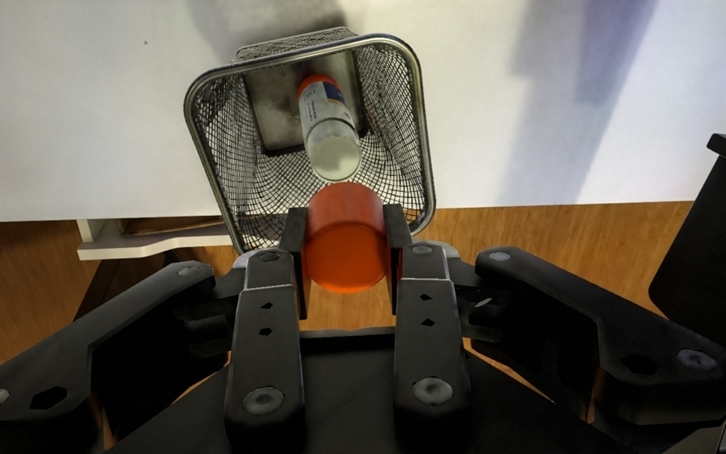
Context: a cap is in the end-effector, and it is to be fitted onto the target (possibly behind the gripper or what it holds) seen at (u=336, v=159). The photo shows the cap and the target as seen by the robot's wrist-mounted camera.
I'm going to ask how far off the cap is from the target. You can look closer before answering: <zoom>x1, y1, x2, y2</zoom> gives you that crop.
<zoom>220, 90, 450, 320</zoom>
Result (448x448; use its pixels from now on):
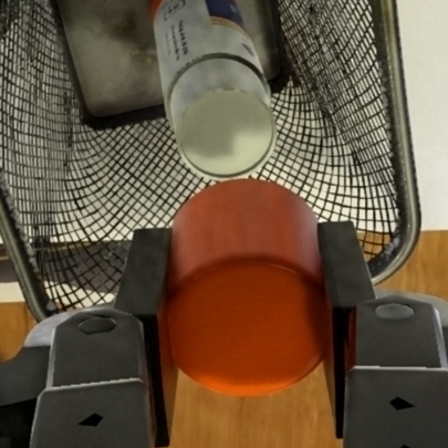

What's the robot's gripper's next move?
Swing the cap's rear end 6° right, pivoting on its leading end. Move the cap 1.8 mm right and 8.2 mm away from the camera. Then guide it straight on.
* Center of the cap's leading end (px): (245, 246)
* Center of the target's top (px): (226, 135)
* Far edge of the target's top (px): (238, 179)
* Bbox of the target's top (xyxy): [175, 87, 277, 181]
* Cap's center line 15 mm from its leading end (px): (247, 294)
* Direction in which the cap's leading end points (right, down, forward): [-0.05, -0.53, 0.84]
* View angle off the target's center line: 25°
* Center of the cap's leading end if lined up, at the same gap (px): (265, 282)
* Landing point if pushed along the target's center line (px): (211, 105)
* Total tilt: 6°
